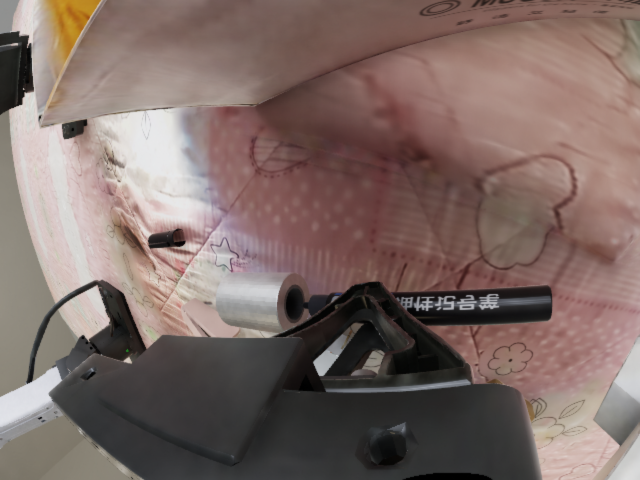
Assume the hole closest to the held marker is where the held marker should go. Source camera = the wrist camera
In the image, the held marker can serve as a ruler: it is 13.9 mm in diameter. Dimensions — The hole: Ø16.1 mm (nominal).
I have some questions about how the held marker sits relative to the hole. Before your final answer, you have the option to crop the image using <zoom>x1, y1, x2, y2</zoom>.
<zoom>260, 260, 360, 360</zoom>
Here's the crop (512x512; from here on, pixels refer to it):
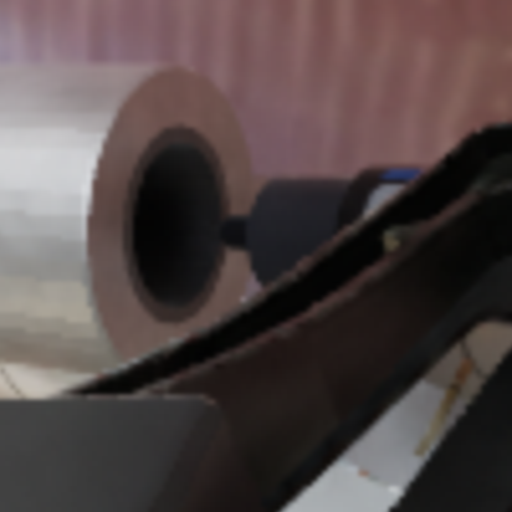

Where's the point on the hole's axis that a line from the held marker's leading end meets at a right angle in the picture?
(198, 226)

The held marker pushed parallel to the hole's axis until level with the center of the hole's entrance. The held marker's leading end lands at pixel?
(203, 230)

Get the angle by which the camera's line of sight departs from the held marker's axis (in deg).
51°

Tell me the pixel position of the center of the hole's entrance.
(179, 225)

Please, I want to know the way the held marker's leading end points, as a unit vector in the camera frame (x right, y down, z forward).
[-0.81, 0.10, 0.58]

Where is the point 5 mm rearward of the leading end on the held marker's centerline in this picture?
(262, 234)

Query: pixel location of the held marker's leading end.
(222, 231)

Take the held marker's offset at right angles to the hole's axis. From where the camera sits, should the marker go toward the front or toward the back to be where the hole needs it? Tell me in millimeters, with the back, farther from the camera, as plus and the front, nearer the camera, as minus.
-4.5 mm

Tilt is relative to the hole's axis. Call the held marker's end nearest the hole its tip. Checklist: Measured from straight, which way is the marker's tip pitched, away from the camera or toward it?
The tip is pitched 9° away from the camera.

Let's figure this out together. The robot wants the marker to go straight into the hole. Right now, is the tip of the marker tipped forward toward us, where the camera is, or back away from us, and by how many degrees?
Back away from us, 9 degrees.
